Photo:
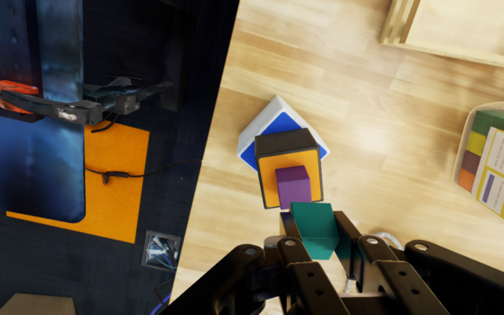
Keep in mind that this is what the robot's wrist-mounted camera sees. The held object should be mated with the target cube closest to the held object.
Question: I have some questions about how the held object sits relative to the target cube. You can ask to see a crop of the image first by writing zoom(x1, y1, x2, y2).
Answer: zoom(260, 150, 390, 280)
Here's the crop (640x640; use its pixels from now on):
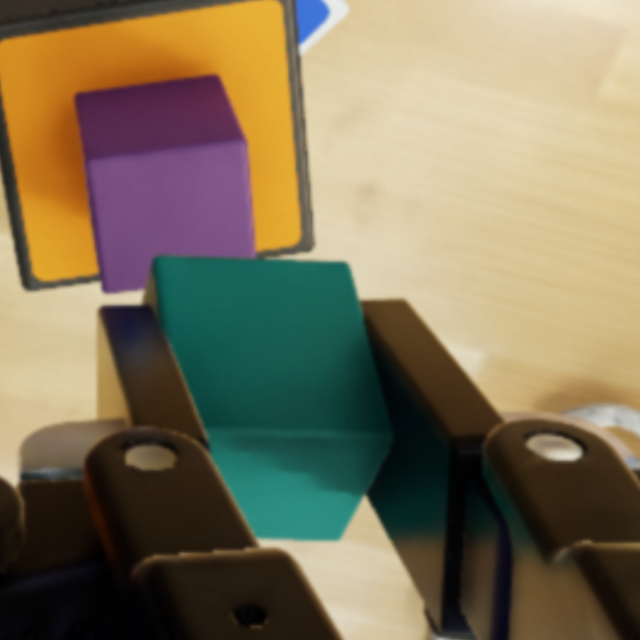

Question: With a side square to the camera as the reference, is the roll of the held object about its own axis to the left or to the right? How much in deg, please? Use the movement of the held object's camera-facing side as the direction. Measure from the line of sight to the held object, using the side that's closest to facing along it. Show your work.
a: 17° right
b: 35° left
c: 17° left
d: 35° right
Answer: Across its leading end, its midline runs from [137, 310] to [326, 316]
Square to the camera, that would run from [137, 326] to [329, 300]
So it's rolled about 17° to the right
Final answer: a

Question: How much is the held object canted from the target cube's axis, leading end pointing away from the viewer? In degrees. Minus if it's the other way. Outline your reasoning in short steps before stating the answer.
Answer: If it were straight, the held object would be seen about 36° from end-on
It's seen about 56° from end-on
Its rear end leans 56 - 36 = 20° away from the viewer, so its leading end points toward the viewer
Final answer: -20

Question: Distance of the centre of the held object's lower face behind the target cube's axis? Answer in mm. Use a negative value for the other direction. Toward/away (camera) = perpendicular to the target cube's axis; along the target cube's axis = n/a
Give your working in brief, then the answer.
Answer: Leading end at [232, 313], target cube at [173, 220]
Gap along the axis ≈ 33.5 mm
Pushed straight on, it lands at [192, 187]
Its miss has a component of 26.6 px toward the viewer
Scale that way ≈ 5.54 px/mm
Offset = 26.6 / 5.54 = 4.8 mm
Final answer: -4.8

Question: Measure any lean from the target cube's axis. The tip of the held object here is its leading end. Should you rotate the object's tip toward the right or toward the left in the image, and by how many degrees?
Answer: Toward the left, 6°

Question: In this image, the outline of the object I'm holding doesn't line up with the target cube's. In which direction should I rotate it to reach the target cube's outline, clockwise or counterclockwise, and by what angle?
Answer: Counterclockwise, 12°.

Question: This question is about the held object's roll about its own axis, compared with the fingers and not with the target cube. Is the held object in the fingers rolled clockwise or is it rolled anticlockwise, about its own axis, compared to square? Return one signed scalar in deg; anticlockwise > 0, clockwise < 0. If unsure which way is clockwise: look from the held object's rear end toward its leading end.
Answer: -5
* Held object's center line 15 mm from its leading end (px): [250, 414]
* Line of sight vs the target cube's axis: 32°
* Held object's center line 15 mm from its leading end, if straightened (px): [254, 385]
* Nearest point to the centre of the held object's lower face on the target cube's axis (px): [209, 350]
